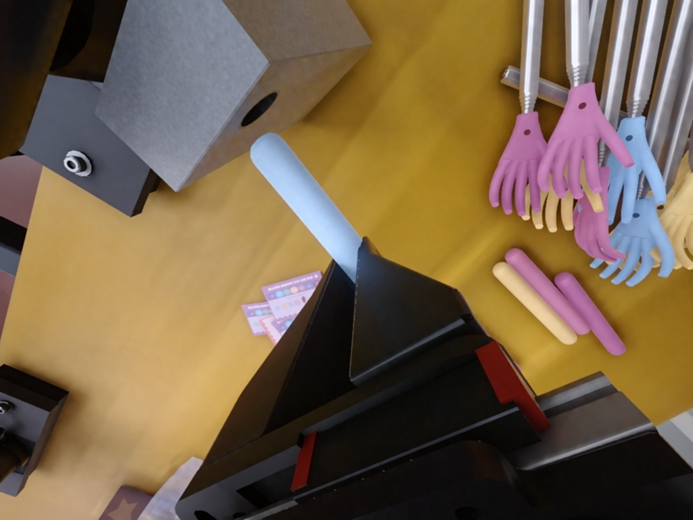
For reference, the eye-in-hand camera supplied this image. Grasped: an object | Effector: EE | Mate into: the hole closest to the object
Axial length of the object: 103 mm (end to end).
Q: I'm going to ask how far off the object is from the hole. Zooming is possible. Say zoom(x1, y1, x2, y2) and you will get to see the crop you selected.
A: zoom(180, 50, 370, 240)
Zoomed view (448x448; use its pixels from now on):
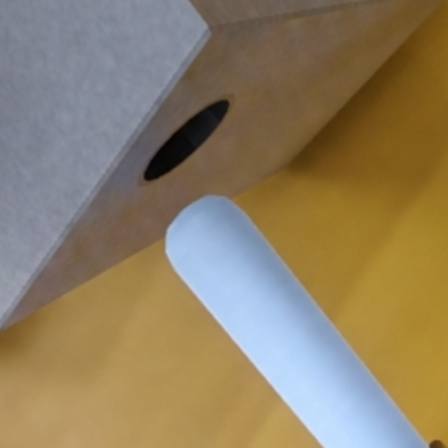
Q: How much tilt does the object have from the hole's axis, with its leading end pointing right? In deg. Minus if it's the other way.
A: 1
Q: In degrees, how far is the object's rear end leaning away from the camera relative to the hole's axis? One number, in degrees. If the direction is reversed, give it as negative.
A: -3
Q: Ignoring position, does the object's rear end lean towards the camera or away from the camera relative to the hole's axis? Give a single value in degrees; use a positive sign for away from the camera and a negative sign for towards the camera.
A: -3
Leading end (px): (185, 210)
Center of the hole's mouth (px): (186, 141)
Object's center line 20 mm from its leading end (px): (275, 321)
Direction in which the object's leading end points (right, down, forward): [-0.62, -0.74, -0.26]
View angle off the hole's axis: 78 degrees
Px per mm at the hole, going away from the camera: 1.7
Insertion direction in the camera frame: [-0.63, -0.71, -0.32]
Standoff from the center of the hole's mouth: 6.5 mm
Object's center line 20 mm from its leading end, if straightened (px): (277, 318)
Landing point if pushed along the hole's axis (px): (153, 172)
